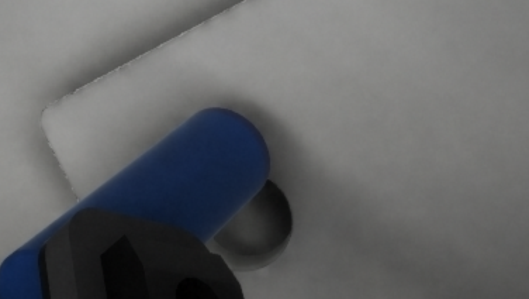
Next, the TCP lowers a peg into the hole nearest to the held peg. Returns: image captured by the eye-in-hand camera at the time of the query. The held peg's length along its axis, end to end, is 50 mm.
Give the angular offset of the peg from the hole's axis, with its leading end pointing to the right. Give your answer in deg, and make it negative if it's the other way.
20
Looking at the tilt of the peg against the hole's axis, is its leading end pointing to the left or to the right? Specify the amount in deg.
right, 20 degrees
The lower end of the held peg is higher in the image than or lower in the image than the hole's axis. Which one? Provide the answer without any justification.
higher
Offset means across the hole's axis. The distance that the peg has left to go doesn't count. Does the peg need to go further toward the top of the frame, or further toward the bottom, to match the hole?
Further toward the bottom
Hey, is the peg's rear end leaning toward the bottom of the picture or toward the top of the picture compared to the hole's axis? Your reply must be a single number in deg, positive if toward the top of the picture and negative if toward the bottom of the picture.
-18
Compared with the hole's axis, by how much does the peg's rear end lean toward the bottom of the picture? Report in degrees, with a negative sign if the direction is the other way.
18
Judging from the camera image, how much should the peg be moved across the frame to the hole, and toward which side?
1.8 mm toward the right
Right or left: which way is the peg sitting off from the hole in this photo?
left
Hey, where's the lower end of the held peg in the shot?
[225, 153]
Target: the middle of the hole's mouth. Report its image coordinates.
[240, 220]
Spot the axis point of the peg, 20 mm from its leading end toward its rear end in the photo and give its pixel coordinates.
[165, 205]
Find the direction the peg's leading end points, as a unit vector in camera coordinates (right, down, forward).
[0.52, -0.31, 0.80]
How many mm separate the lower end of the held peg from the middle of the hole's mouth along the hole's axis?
Unclear when looking along the axis: roughly 1 to 20 mm. A look from the side would help.
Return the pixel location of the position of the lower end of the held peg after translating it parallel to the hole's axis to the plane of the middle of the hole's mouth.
[229, 149]
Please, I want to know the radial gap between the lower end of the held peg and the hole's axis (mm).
11.9 mm
